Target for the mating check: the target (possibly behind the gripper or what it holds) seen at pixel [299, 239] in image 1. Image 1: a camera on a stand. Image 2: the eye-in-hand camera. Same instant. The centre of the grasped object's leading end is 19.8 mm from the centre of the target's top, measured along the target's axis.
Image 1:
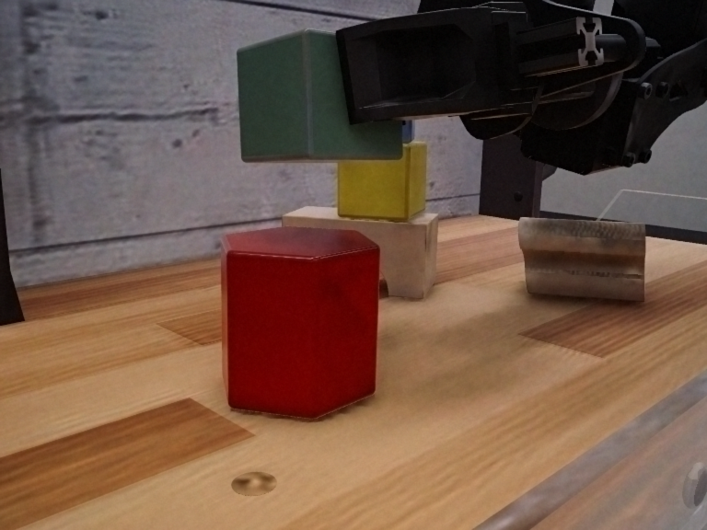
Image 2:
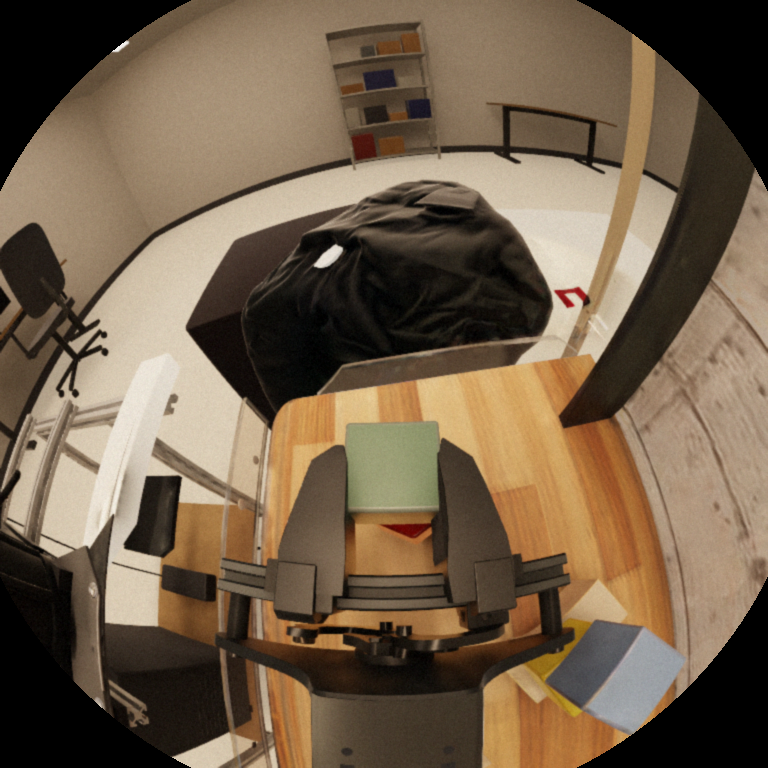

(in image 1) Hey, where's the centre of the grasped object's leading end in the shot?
(321,161)
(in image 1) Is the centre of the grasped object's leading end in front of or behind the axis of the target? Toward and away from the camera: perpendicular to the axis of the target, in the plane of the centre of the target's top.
in front
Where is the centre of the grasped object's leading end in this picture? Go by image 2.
(393,487)
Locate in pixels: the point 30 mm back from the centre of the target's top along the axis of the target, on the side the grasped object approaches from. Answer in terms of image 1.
(299,119)
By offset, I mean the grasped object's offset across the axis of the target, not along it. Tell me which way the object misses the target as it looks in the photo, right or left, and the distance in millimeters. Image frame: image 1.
Right, 5.4 millimeters
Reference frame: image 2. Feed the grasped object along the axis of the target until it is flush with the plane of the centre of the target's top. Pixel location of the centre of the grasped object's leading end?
(399,499)
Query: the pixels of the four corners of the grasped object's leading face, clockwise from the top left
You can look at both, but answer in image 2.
(356,453), (430,451), (434,523), (353,524)
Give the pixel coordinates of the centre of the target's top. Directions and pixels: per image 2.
(407,491)
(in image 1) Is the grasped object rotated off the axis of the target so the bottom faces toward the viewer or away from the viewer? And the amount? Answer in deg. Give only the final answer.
5.6° toward
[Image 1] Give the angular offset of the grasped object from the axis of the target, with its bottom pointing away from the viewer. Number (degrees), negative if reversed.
-5.6
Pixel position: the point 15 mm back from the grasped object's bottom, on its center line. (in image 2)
(392,476)
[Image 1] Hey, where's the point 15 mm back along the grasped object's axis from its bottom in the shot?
(320,99)
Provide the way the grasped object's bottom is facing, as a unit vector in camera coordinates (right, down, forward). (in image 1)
[0.01, 0.99, 0.13]
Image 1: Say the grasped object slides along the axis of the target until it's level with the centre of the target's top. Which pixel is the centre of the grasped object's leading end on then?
(320,240)
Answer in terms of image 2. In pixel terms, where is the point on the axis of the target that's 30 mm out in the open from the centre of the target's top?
(401,468)
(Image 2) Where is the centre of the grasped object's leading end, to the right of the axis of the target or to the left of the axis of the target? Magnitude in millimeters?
5.0 mm left
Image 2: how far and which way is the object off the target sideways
5.0 mm left
